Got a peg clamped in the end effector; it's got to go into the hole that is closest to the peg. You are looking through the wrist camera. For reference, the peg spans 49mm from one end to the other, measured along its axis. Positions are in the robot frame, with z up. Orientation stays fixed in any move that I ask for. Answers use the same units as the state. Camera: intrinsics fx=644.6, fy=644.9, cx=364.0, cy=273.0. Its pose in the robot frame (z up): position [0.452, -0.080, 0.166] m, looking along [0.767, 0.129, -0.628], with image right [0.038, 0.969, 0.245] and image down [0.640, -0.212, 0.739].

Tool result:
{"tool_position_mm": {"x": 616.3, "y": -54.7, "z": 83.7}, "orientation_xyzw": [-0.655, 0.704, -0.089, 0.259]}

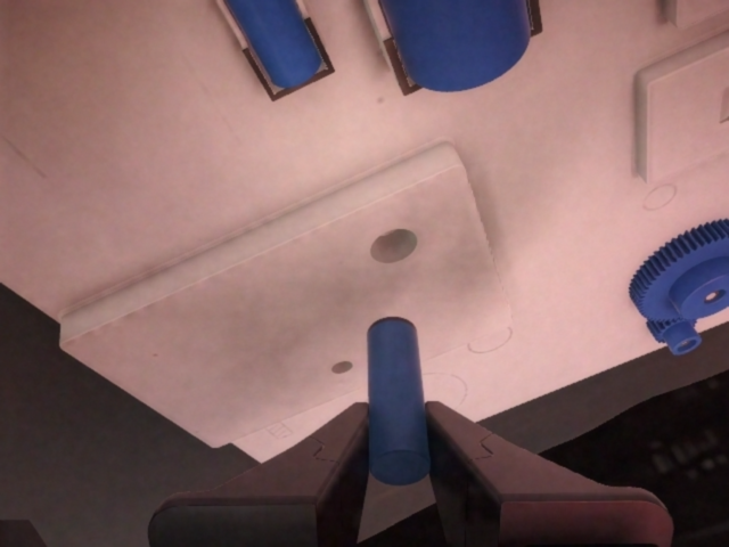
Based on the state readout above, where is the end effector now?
{"x": 616.3, "y": -54.7, "z": 83.7}
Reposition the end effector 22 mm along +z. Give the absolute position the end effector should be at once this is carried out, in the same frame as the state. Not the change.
{"x": 616.3, "y": -54.7, "z": 105.7}
